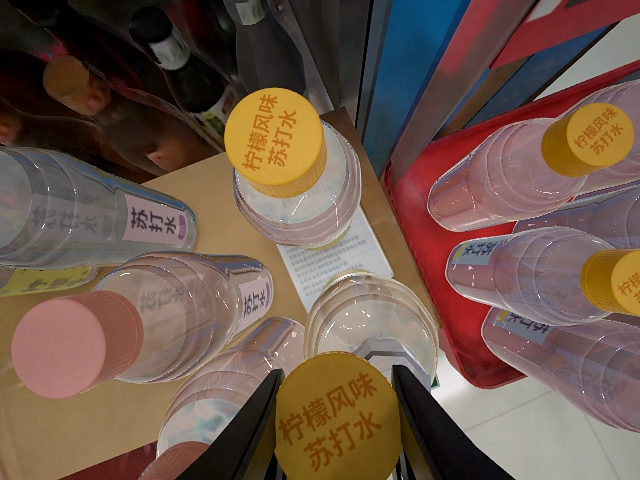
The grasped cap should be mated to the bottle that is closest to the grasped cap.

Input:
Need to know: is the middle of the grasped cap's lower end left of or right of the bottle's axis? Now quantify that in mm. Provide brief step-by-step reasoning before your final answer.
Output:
Leading end at x=337, y=411, bottle at x=388, y=393
Gap along the axis ≈ 5.3 mm
Pushed straight on, it lands at x=337, y=402
Its miss has a component of 52.0 px left
Scale that way ≈ 3.48 px/mm
Offset = 52.0 / 3.48 = 14.9 mm
=> left, 14.9 mm

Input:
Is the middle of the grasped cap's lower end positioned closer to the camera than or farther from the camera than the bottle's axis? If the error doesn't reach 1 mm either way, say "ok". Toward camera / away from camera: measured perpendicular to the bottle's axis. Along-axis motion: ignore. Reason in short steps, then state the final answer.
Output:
Leading end at x=337, y=411, bottle at x=388, y=393
Gap along the axis ≈ 5.3 mm
Pushed straight on, it lands at x=337, y=402
Its miss has a component of 1.2 px farther from the camera
Scale that way ≈ 3.57 px/mm
Offset = 1.2 / 3.57 = 0.3 mm
=> ok

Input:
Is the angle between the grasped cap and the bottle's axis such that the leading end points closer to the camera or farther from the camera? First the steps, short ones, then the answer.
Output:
If it were straight, the grasped cap would be seen about 24° from end-on
It's seen about 8° from end-on
Its back end leans 24 - 8 = 16° closer to the camera, so its leading end points farther from the camera
=> farther

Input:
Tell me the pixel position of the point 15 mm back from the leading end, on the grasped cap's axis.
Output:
x=336, y=420

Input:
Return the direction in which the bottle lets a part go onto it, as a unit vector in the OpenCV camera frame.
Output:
[0.06, 0.05, 1.00]

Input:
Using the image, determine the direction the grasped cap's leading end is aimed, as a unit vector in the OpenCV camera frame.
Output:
[0.06, 0.33, 0.94]

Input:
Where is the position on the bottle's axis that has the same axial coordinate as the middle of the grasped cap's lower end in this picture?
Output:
x=391, y=401
